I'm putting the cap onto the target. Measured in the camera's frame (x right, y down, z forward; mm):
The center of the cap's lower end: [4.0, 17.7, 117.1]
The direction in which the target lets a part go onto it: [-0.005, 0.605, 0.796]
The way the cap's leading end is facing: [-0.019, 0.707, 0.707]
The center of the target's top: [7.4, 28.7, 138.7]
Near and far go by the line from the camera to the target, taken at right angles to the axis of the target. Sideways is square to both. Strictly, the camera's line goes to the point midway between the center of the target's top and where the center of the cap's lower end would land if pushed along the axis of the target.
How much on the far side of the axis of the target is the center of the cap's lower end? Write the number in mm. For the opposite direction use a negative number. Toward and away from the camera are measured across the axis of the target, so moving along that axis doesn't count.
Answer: -4.7
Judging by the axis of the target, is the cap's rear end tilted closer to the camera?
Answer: no
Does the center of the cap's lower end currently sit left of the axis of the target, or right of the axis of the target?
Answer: left
